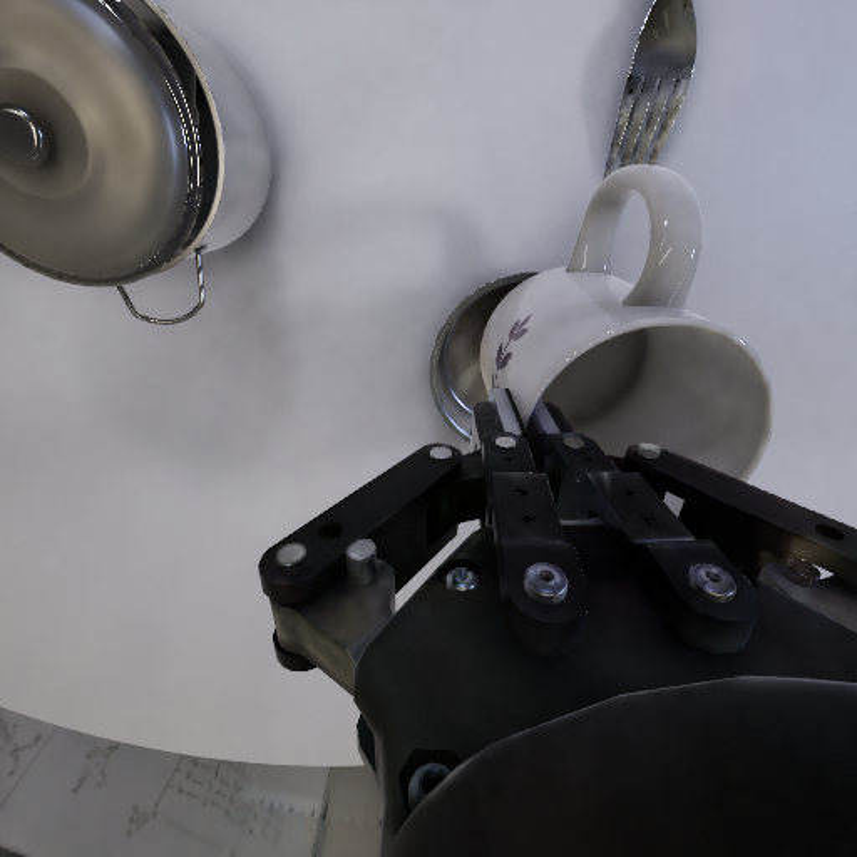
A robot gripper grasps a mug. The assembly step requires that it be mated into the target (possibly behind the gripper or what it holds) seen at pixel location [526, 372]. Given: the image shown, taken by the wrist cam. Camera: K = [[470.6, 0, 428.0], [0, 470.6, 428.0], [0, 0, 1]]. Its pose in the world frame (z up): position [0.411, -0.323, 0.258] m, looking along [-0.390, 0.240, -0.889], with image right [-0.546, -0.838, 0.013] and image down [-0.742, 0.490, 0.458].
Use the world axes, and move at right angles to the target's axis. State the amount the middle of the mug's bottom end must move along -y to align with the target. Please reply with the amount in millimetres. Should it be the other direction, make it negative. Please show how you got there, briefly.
Move right ≈ -16.9 mm, along [-0.55, -0.84, 0.00]
Move toward the bottom of the picture ≈ 10.8 mm, along [-0.84, 0.55, 0.00]
y: -16.9 × -0.84 + 10.8 × 0.55 = 20.1 mm
So: -20.1
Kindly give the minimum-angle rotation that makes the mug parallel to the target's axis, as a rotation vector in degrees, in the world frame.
[0, 0, 0]
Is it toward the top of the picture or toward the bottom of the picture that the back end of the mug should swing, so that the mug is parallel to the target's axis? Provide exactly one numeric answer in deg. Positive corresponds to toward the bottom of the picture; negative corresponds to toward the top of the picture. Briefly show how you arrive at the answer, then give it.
Leading end at (562, 352)
50 mm back along its center line: (594, 390)
If it were straight, that would be at (594, 391)
The difference has a component of 1.1 px toward the top of the picture
At about 2.33 px/mm, that's 1.1 / 2.33 = 0.5 mm
Its back end leans asin(0.5 / 50) = 1° that way, so its leading end points toward the bottom of the picture
So: 1
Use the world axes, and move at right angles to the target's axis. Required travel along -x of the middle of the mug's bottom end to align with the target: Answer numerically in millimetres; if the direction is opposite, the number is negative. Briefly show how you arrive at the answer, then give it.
Move right ≈ -16.9 mm, along [-0.55, -0.84, 0.00]
Move toward the bottom of the picture ≈ 10.8 mm, along [-0.84, 0.55, 0.00]
x: -16.9 × -0.55 + 10.8 × -0.84 = 0.2 mm
So: -0.2
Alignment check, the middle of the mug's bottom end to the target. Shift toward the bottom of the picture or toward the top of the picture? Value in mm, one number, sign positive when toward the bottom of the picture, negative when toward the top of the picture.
10.8
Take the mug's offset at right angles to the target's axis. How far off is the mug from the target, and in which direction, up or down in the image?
10.8 mm up
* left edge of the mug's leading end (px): (479, 352)
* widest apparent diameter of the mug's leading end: 173 px
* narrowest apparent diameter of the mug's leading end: 151 px
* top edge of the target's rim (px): (535, 277)
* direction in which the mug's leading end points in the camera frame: [-0.01, -0.45, 0.89]
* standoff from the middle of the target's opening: 0.5 mm
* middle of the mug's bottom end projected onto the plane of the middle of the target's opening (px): (561, 352)
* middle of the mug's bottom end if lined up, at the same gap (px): (526, 372)
